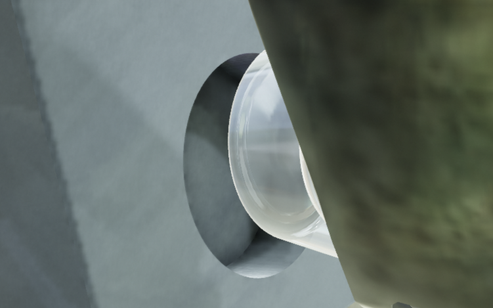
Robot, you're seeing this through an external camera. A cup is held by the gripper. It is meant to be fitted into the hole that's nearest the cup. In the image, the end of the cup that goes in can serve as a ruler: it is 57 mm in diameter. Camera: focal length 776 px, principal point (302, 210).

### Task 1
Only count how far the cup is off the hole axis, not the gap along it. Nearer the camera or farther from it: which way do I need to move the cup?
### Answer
Nearer the camera.
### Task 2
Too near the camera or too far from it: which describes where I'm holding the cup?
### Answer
Too far from it.
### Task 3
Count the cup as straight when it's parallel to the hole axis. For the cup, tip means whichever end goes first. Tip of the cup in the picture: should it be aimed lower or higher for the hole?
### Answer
lower
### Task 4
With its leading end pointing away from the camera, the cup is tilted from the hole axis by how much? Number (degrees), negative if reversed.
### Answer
1
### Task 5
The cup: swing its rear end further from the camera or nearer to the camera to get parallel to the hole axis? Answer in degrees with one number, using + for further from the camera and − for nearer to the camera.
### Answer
1
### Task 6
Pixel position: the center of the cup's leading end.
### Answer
(292, 141)
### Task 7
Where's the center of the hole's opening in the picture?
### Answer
(263, 166)
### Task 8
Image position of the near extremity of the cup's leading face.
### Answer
(224, 142)
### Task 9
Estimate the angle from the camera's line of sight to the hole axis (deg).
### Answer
51
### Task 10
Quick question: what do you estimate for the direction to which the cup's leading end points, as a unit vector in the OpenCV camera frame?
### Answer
[-0.79, -0.06, 0.60]
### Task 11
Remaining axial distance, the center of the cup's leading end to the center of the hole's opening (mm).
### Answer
9 mm
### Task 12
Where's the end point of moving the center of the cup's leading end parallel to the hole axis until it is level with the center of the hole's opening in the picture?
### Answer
(265, 142)
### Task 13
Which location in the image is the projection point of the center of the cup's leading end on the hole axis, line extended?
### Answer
(290, 165)
